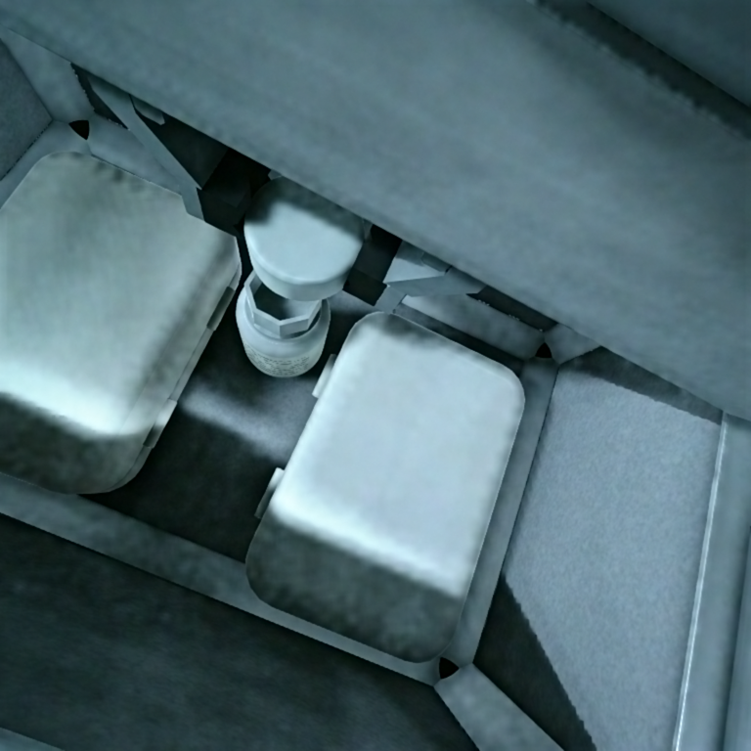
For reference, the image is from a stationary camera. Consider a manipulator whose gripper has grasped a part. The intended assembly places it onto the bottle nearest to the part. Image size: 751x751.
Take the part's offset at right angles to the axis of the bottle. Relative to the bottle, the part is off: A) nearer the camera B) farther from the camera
B

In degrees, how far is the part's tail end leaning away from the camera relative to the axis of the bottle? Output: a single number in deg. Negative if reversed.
-6

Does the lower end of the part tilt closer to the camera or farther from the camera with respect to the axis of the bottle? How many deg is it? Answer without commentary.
Farther, 6 degrees

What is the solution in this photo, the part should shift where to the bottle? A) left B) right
A
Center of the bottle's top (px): x=283, y=289
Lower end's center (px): x=304, y=250
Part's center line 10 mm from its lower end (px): x=305, y=234
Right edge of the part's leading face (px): x=357, y=255
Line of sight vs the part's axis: 24 degrees
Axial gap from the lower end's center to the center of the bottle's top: 19.6 mm
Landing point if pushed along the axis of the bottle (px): x=302, y=282
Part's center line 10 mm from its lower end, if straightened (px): x=306, y=230
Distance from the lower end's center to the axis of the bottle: 6.4 mm
